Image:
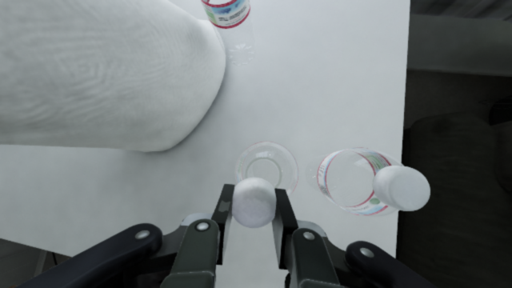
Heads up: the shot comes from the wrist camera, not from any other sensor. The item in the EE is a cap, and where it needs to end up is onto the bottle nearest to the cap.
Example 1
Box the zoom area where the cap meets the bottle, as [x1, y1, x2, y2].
[190, 130, 300, 240]
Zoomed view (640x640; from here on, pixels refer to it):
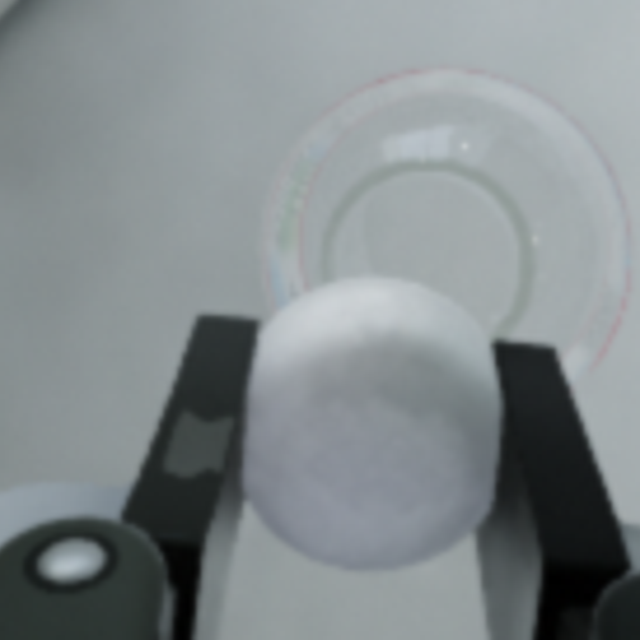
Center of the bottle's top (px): (421, 267)
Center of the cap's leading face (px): (372, 397)
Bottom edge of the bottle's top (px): (421, 365)
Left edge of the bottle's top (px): (326, 267)
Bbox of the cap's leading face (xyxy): [242, 275, 501, 512]
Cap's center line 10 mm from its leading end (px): (371, 446)
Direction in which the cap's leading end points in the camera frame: [-0.01, -0.19, 0.98]

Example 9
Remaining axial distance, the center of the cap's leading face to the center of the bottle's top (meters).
Can't tell exactly from nearly end-on: roughly 0.0020 to 0.0150 m. A look from the side would help.
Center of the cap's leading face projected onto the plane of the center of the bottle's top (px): (380, 383)

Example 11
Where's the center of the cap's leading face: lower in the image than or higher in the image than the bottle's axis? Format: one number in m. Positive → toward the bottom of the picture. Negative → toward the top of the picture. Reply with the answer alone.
0.0135

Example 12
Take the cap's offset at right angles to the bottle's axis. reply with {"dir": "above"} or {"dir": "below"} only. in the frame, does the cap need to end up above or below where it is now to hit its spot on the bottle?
{"dir": "above"}

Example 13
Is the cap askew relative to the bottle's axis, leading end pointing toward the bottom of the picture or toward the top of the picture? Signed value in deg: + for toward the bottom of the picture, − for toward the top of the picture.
-18

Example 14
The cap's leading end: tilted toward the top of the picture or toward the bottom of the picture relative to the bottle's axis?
Up
